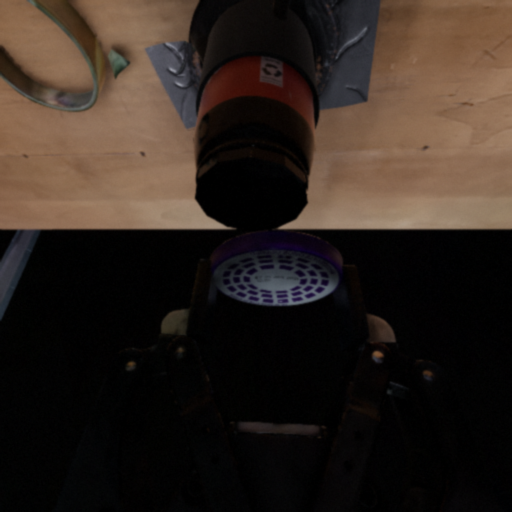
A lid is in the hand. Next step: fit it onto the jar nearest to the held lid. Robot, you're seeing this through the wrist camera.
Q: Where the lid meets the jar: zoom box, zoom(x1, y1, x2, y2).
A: zoom(160, 80, 420, 340)
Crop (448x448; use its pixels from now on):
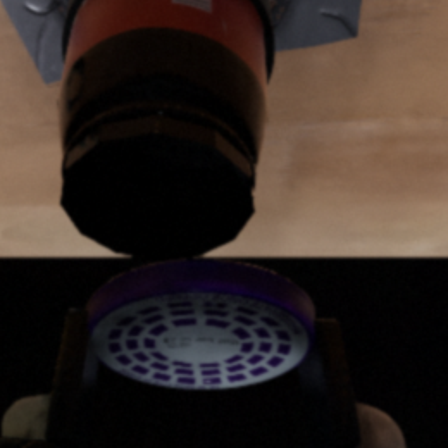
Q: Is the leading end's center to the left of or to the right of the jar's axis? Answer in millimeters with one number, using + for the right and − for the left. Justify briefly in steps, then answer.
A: Leading end at [198, 324], jar at [157, 208]
Gap along the axis ≈ 33.8 mm
Pushed straight on, it lands at [199, 232]
Its miss has a component of 42.9 px to the right
Scale that way ≈ 3.1 px/mm
Offset = 42.9 / 3.1 = 13.8 mm
Answer: 13.8
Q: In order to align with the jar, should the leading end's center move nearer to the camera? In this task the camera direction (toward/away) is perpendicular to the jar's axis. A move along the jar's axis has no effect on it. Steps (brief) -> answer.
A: Leading end at [198, 324], jar at [157, 208]
Gap along the axis ≈ 33.8 mm
Pushed straight on, it lands at [199, 232]
Its miss has a component of 22.4 px further from the camera
Scale that way ≈ 1.91 px/mm
Offset = 22.4 / 1.91 = 11.7 mm
Answer: yes
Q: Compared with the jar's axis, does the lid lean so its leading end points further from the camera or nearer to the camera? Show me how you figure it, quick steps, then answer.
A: Leading end at [198, 324]
10 mm back along its center line: [198, 354]
If it were straight, that would be at [198, 355]
The difference has a component of 0.7 px nearer to the camera
At about 1.27 px/mm, that's 0.7 / 1.27 = 0.6 mm
Its rear end leans asin(0.6 / 10) = 3° that way, so its leading end points further from the camera
Answer: further
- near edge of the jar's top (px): [154, 132]
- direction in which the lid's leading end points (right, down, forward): [0.04, -0.86, 0.51]
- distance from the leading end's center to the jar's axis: 18.1 mm
